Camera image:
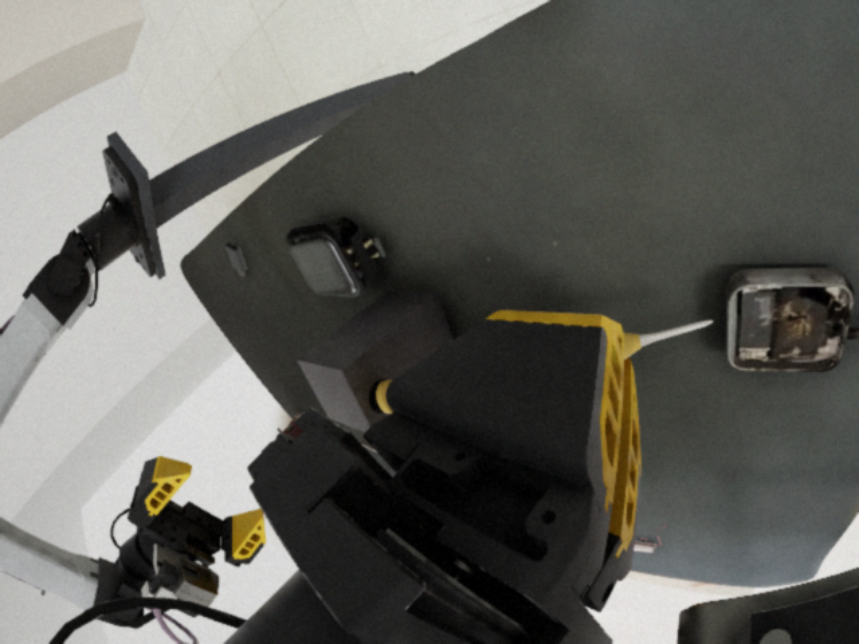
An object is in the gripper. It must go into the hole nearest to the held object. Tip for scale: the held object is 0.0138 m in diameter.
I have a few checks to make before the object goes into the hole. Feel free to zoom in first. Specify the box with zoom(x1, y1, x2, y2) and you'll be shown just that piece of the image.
zoom(330, 320, 470, 460)
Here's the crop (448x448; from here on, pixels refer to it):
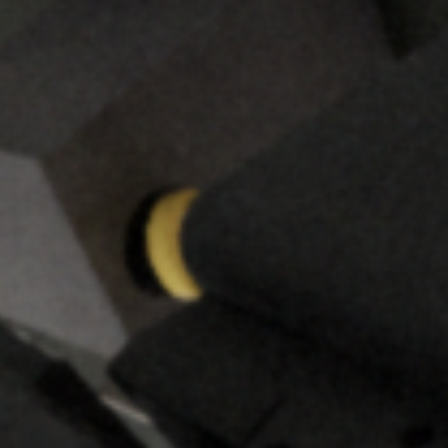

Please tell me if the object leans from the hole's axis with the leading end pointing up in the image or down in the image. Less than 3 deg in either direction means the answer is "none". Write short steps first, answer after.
Leading end at (176, 247)
10 mm back along its center line: (237, 235)
If it were straight, that would be at (231, 261)
The difference has a component of 26.4 px up in the image
At about 7.92 px/mm, that's 26.4 / 7.92 = 3.3 mm
Its tail end leans asin(3.3 / 10) = 19° that way, so its leading end points down in the image
=> Down

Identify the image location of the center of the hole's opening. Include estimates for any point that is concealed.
(167, 241)

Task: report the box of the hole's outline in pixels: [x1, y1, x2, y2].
[124, 185, 207, 296]

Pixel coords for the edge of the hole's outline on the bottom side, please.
(153, 296)

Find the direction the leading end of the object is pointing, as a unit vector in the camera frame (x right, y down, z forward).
[-0.83, 0.25, 0.49]

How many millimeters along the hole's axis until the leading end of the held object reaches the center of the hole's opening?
4.7 mm

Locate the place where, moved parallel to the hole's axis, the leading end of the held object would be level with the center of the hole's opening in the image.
(152, 240)

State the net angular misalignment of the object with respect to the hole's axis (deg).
20

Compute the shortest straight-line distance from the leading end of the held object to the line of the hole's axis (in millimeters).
2.8
